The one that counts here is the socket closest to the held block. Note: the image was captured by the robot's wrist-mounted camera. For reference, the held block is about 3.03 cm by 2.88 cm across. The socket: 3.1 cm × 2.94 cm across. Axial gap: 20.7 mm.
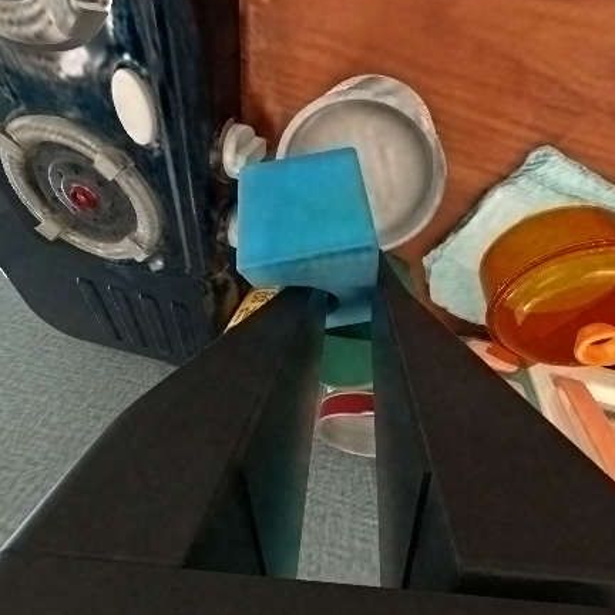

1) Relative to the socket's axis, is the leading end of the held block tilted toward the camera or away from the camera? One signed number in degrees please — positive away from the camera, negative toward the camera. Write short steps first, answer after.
If it were straight, the held block would be seen about 22° from end-on
It's seen about 21° from end-on
Its rear end leans 22 - 21 = 1° toward the camera, so its leading end points away from the camera
Answer: 1
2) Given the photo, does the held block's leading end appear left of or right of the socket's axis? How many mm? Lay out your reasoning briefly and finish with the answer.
Leading end at (333, 292), socket at (345, 306)
Gap along the axis ≈ 20.7 mm
Pushed straight in, it lands at (338, 308)
Its miss has a component of 7.1 px left
Scale that way ≈ 2.08 px/mm
Offset = 7.1 / 2.08 = 3.4 mm
Answer: 3.4 mm left
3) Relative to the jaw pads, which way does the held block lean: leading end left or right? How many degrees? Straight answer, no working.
3° right
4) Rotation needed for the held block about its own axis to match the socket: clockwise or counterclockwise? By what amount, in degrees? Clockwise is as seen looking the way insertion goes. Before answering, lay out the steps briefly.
Across its leading end, its midline runs from (297, 299) to (368, 286)
Matched to the socket, that would run from (298, 288) to (369, 297)
So it's rolled about 17° counterclockwise
Answer: 17° clockwise
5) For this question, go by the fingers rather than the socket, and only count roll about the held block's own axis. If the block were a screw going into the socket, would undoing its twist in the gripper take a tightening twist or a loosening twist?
It would take a tightening twist of 11 degrees.
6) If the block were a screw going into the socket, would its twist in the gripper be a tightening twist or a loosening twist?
It would be a loosening twist of 11 degrees.
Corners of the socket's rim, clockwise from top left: (319, 274), (380, 281), (374, 341), (307, 332)
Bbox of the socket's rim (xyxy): [307, 274, 380, 341]
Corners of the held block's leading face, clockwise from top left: (295, 268), (362, 256), (375, 320), (300, 333)
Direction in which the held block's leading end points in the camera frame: [0.09, 0.45, 0.89]
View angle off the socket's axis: 19°
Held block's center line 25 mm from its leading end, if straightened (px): (324, 267)
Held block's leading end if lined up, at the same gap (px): (340, 290)
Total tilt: 1°
